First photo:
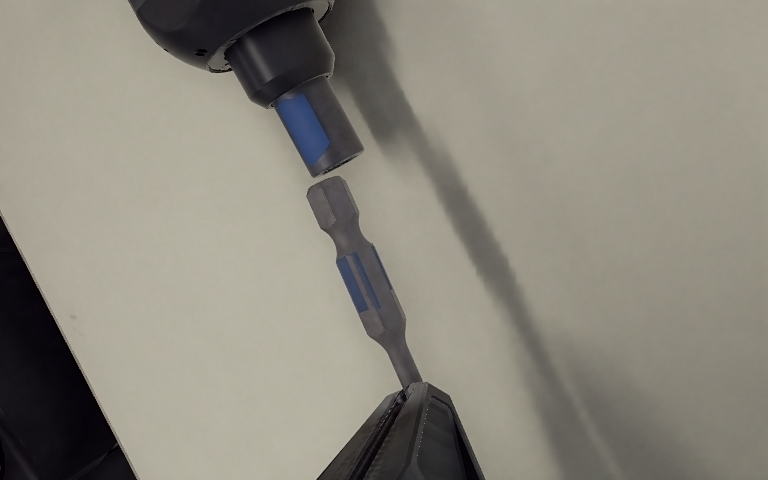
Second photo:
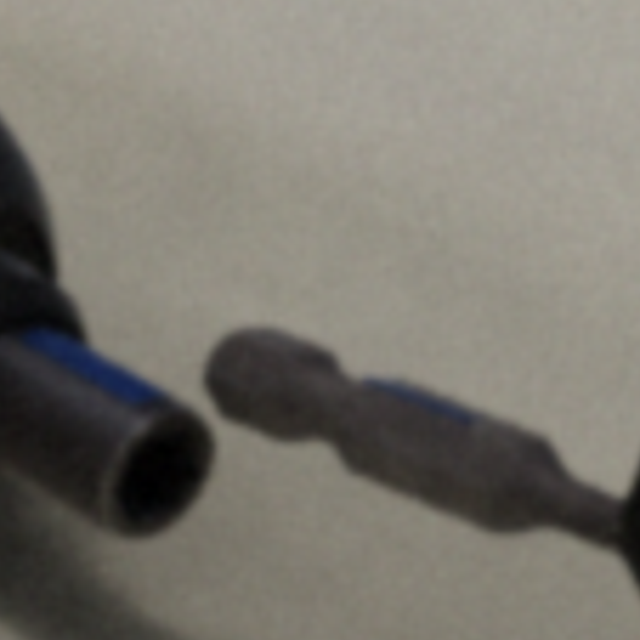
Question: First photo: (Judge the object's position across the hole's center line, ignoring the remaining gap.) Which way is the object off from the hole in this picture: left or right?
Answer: left
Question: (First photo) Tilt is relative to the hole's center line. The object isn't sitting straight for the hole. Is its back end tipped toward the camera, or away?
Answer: Toward
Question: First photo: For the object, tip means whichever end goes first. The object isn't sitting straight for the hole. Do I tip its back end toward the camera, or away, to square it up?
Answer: Away
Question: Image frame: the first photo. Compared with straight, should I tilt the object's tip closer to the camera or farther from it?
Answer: Closer to the camera.
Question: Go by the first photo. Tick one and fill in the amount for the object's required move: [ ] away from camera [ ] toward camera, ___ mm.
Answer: Away from camera, 8.5 mm
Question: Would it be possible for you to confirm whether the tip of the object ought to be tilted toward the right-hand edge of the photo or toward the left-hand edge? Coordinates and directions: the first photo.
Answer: It ought to be tilted toward the left-hand edge.
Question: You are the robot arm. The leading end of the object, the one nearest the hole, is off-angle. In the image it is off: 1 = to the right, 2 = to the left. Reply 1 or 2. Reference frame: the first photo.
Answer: 1
